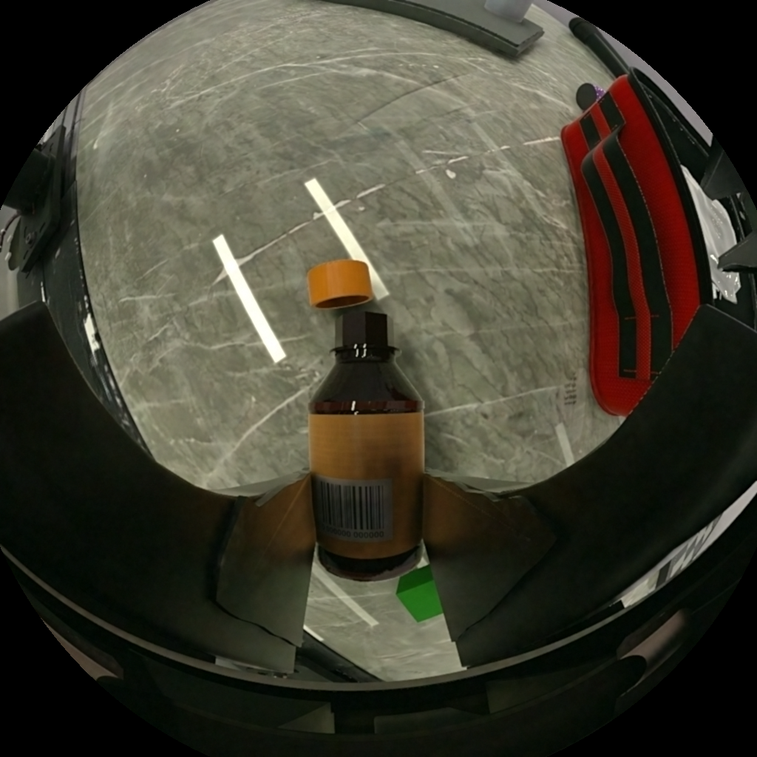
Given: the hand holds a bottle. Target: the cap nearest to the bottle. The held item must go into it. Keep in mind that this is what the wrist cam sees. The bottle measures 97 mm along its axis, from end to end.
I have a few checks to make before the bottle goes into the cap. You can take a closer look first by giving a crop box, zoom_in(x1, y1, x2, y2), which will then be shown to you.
zoom_in(210, 220, 570, 580)
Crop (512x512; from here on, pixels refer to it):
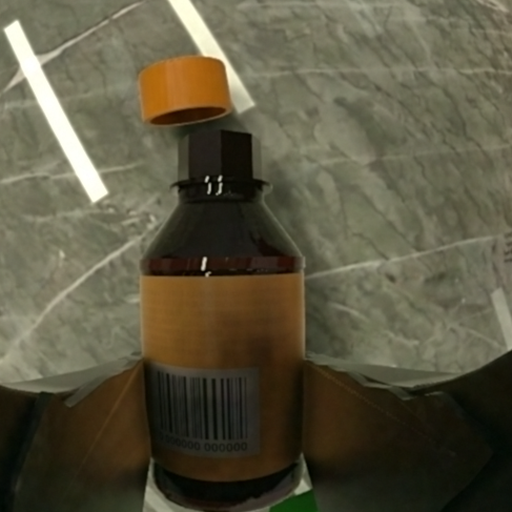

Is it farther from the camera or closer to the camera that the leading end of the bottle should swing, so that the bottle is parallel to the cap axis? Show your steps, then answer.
If it were straight, the bottle would be seen about 84° from end-on
It's seen about 73° from end-on
Its rear end leans 84 - 73 = 11° closer to the camera, so its leading end points farther from the camera
Answer: closer

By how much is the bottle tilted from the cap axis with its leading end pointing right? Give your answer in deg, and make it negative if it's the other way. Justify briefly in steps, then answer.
Leading end at [219, 141]
50 mm back along its center line: [222, 324]
If it were straight, that would be at [246, 314]
The difference has a component of 25.5 px left
At about 3.59 px/mm, that's 25.5 / 3.59 = 7.1 mm
Its rear end leans asin(7.1 / 50) = 8° that way, so its leading end points right
Answer: 8

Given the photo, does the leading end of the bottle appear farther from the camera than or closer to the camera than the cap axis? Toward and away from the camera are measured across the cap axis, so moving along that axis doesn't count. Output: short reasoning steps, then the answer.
Leading end at [219, 141], cap at [188, 116]
Gap along the axis ≈ 10.9 mm
Pushed straight in, it lands at [213, 103]
Its miss has a component of 8.3 px closer to the camera
Scale that way ≈ 0.64 px/mm
Offset = 8.3 / 0.64 = 13.0 mm
Answer: closer

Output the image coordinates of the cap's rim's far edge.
[190, 122]

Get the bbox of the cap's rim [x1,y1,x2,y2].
[149, 106, 226, 125]

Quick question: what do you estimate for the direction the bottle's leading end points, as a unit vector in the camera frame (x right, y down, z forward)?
[-0.02, -0.99, 0.10]

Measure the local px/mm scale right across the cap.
3.2

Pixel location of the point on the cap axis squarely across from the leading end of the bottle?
[193, 150]
